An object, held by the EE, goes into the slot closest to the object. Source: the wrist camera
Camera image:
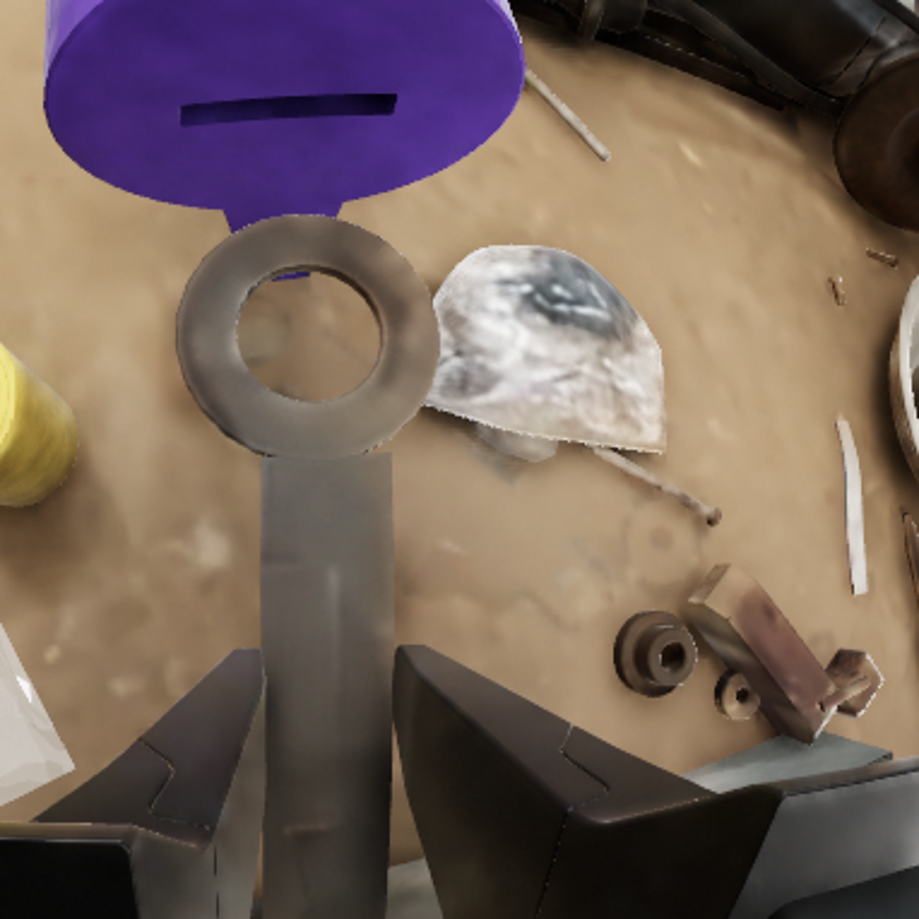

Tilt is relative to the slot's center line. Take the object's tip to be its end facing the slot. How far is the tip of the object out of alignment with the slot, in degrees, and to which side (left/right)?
4 degrees, right
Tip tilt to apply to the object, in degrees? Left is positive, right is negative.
+4°
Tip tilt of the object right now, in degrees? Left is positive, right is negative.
-4°
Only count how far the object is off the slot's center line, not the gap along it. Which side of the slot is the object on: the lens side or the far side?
the lens side
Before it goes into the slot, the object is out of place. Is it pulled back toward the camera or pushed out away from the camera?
Pulled back
